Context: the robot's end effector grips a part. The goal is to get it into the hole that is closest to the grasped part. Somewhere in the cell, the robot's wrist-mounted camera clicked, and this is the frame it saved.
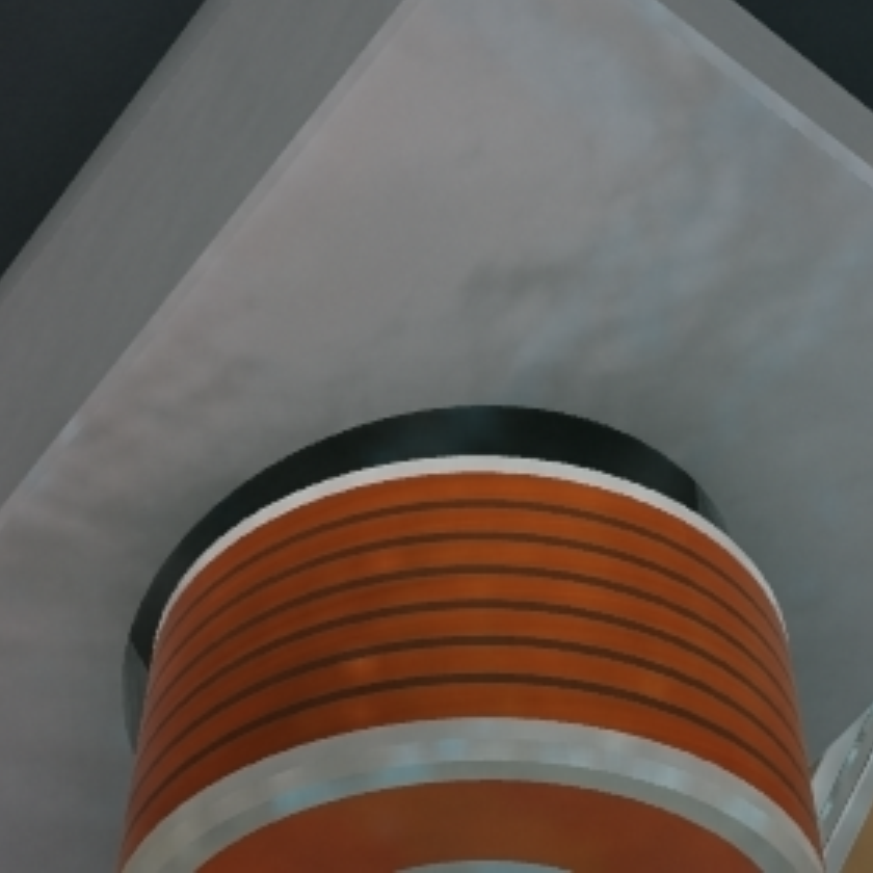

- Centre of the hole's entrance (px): [447, 667]
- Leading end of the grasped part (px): [475, 674]
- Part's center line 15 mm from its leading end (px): [475, 857]
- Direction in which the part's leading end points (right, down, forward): [-0.07, -0.66, 0.75]
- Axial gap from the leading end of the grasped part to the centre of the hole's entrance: 8.9 mm
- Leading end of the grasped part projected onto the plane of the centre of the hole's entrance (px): [453, 594]
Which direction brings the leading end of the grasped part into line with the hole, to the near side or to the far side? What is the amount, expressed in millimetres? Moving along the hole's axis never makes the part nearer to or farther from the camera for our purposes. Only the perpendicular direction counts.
Far side, 6.9 mm
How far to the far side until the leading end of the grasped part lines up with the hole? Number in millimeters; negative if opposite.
6.9
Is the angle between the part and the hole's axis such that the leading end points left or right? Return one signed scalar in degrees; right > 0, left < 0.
12
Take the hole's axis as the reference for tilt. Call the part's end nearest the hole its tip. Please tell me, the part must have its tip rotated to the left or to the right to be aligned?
To the left.
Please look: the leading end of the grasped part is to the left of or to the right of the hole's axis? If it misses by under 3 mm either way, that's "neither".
neither
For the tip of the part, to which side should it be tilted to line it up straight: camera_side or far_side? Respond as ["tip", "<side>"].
["tip", "far_side"]
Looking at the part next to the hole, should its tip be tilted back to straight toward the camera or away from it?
Its tip should be tilted back away from the camera.
